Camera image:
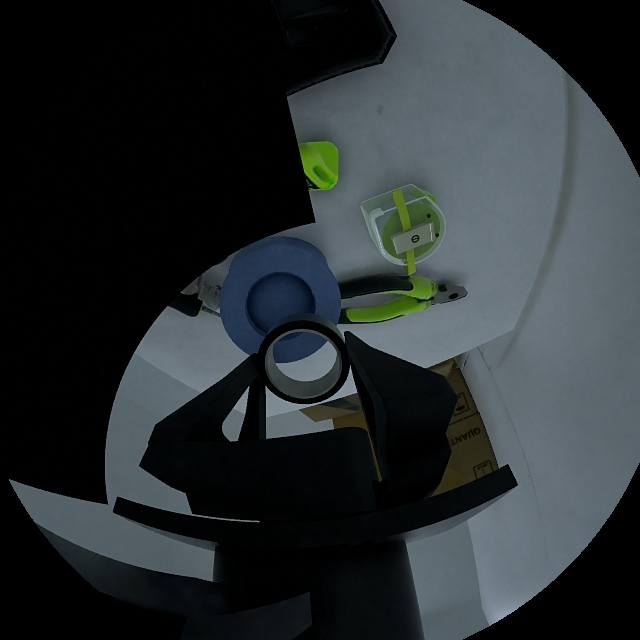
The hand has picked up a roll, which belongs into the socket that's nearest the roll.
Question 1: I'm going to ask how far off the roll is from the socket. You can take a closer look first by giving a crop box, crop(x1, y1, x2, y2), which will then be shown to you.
crop(180, 220, 400, 440)
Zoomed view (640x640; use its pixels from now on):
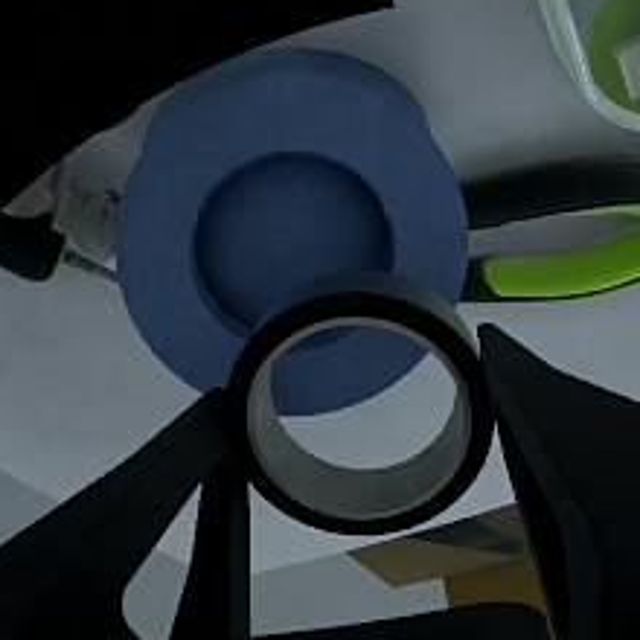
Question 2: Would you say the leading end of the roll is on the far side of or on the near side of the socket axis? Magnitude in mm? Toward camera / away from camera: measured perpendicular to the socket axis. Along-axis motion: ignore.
far side, 21.6 mm
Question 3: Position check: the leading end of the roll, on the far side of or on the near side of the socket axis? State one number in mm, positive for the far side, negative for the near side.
21.6
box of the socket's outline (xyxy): [188, 150, 394, 351]
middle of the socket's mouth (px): (292, 254)
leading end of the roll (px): (362, 387)
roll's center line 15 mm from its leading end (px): (359, 418)
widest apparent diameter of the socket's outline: 206 px
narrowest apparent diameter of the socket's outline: 200 px
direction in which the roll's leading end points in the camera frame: [-0.02, -0.26, 0.97]
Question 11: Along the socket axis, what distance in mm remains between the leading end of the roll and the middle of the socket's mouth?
Unclear from nearly end-on: roughly 25 to 44 mm. A look from the side would settle it.
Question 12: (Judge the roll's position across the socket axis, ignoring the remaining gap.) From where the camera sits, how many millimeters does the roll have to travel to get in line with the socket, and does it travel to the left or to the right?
10.2 mm, to the left
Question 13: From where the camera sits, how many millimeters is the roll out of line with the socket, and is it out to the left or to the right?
10.2 mm, to the right
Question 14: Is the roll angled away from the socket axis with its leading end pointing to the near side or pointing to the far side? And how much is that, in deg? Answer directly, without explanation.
far side, 4 degrees
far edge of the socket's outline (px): (310, 350)
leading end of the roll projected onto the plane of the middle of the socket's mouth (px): (346, 327)
